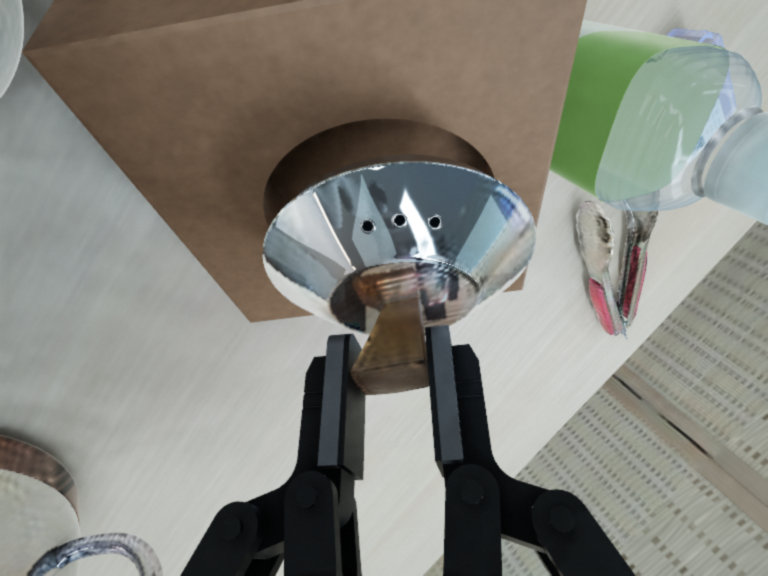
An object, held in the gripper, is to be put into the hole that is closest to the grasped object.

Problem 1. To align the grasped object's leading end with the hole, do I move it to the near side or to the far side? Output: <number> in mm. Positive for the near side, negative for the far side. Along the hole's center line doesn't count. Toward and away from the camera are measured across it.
-12.7
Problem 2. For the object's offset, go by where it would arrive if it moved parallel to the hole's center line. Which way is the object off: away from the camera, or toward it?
toward
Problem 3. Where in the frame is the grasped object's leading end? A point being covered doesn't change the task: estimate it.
(397, 244)
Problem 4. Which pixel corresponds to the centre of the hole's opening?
(381, 215)
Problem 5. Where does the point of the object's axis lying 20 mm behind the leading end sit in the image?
(403, 300)
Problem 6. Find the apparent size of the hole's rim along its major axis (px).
233 px
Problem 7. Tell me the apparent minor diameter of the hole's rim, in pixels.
158 px
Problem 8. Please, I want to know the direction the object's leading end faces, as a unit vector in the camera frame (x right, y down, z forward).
[-0.06, -0.84, 0.53]
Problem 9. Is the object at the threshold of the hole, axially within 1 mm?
no
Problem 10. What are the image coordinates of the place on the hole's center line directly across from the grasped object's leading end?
(385, 269)
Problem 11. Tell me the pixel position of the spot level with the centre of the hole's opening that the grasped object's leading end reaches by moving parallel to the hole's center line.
(392, 188)
